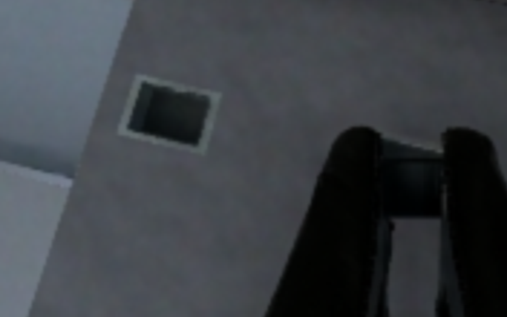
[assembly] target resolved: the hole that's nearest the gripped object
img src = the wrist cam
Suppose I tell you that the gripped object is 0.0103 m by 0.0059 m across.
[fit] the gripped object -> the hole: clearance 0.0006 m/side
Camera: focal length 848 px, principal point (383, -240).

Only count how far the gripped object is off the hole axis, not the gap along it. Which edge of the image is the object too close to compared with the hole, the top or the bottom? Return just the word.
bottom
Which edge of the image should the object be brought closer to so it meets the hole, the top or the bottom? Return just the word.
top
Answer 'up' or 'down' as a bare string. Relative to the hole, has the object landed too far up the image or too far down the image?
down
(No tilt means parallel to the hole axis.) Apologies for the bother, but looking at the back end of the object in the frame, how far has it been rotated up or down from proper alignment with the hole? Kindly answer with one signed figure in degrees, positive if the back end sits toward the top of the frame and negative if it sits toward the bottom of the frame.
-4.3°
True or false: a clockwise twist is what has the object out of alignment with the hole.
False
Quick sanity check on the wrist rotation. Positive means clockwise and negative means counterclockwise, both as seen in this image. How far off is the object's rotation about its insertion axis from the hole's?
-12.0°
